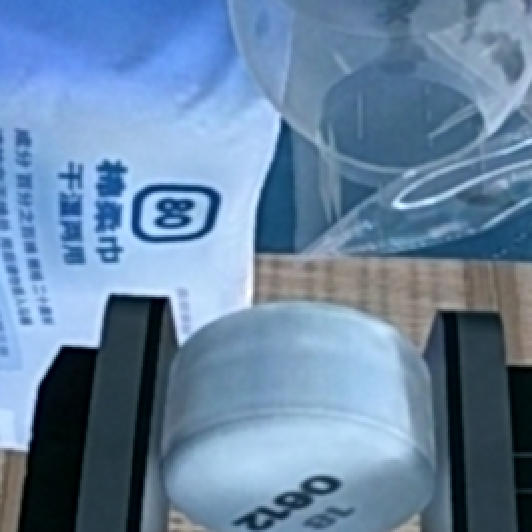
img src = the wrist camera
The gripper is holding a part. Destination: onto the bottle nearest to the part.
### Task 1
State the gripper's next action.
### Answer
Tilt the part's rear end 6.6 deg farther from the camera, pivoting on its leading end. Move the part 14 mm right and 10 mm farther from the camera. Then guide it straight on.

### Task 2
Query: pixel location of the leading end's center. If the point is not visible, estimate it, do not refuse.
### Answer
x=300, y=375

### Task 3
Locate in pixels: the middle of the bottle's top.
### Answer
x=405, y=201

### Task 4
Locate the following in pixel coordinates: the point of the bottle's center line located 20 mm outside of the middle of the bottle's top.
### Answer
x=410, y=320

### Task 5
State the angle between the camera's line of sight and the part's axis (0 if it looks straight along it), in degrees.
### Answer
55.7 deg

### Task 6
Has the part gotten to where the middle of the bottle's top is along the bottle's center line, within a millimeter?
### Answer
no

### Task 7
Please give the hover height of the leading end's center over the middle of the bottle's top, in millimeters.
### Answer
34 mm

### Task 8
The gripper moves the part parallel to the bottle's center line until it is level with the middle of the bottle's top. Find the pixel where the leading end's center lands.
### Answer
x=304, y=157
